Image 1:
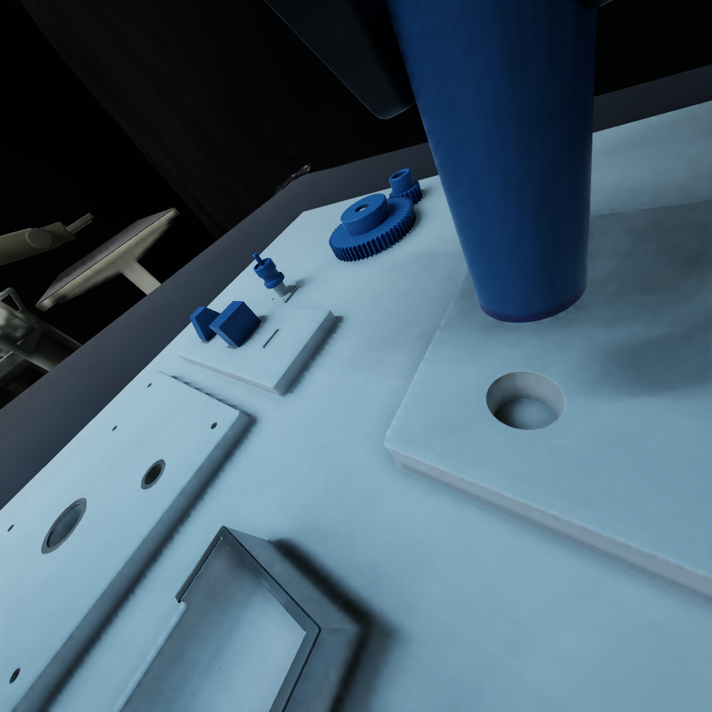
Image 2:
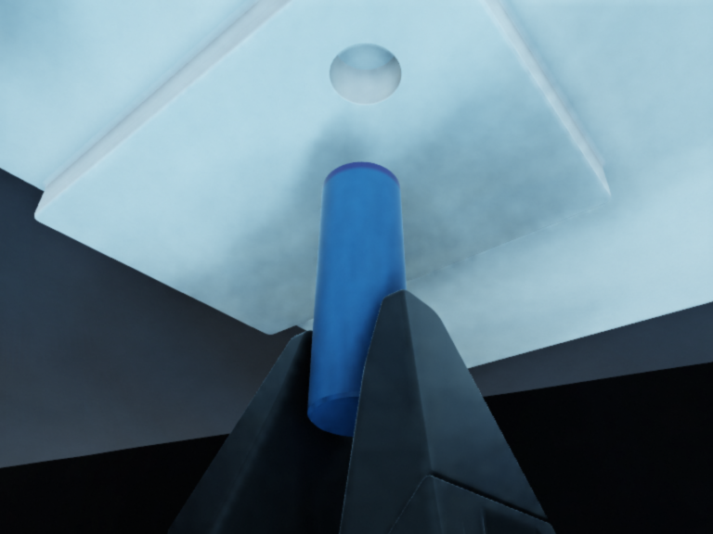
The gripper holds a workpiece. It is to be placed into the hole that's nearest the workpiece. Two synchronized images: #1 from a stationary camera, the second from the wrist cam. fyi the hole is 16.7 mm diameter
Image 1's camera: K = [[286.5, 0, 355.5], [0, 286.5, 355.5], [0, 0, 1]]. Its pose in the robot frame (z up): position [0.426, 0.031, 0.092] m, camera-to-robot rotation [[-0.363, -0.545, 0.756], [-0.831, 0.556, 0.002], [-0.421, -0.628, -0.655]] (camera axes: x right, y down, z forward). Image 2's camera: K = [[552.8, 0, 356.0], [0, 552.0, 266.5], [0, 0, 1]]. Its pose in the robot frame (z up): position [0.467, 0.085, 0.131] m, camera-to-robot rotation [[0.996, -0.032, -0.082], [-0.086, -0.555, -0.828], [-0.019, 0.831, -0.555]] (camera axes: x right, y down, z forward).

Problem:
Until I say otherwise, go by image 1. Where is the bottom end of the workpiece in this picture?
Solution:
(527, 289)
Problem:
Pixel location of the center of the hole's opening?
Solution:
(523, 398)
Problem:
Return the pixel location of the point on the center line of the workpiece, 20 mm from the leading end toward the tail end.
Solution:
(510, 174)
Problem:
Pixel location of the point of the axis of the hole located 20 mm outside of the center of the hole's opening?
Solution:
(519, 346)
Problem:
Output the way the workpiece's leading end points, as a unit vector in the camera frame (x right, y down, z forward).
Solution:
[0.49, 0.59, 0.64]
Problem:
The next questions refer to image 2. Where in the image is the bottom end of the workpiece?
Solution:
(361, 190)
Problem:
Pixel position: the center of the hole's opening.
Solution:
(365, 76)
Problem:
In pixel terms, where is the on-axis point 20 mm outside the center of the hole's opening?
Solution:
(364, 135)
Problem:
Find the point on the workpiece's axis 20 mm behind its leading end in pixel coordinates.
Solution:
(361, 266)
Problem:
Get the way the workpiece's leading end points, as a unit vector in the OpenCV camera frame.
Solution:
[0.01, -0.78, 0.62]
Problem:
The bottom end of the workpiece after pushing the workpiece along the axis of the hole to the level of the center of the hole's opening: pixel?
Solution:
(363, 83)
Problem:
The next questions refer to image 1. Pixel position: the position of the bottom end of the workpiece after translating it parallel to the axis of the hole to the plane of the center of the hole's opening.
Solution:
(531, 395)
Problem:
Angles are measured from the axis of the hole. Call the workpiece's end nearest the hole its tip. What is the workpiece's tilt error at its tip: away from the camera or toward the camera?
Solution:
The tip is off by 2° away from the camera.
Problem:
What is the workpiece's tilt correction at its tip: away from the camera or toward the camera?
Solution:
The tip needs 2° toward the camera.
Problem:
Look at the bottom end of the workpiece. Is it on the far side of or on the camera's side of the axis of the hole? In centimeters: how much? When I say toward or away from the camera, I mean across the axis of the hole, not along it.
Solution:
0.08 cm to the far side
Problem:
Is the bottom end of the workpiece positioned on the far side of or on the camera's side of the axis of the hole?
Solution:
Far side
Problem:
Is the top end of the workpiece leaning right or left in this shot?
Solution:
Left.
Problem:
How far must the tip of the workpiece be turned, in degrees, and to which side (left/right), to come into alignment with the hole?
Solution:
4 degrees, left
